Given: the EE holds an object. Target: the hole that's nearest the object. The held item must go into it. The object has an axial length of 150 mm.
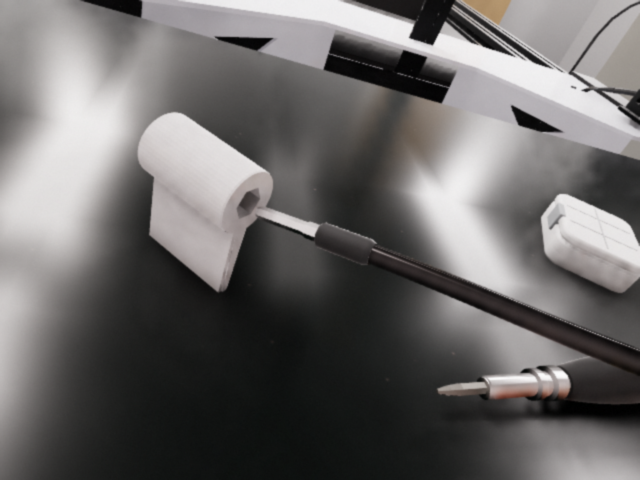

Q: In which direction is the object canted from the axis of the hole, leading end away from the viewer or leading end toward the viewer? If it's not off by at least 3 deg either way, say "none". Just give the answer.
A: away

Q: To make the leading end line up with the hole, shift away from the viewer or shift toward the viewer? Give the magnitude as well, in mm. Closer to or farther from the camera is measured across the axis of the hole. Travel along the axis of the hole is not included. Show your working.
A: Leading end at (257,211), hole at (248,203)
Gap along the axis ≈ 2.3 mm
Pushed straight in, it lands at (251,207)
Its miss has a component of 4.6 px away from the viewer
Scale that way ≈ 1.66 px/mm
Offset = 4.6 / 1.66 = 2.8 mm
=> toward, 2.8 mm

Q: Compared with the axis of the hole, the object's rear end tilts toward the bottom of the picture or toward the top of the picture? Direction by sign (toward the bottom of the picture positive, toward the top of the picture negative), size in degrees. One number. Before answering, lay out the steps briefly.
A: Leading end at (257,211)
50 mm back along its center line: (424,274)
If it were straight, that would be at (402,317)
The difference has a component of 46.8 px toward the top of the picture
At about 4.02 px/mm, that's 46.8 / 4.02 = 11.6 mm
Its rear end leans asin(11.6 / 50) = 13° that way, so its leading end points toward the bottom of the picture
=> -13
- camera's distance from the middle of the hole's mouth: 12.8 cm
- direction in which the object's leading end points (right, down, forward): [-0.87, -0.33, 0.36]
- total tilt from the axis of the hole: 14 deg
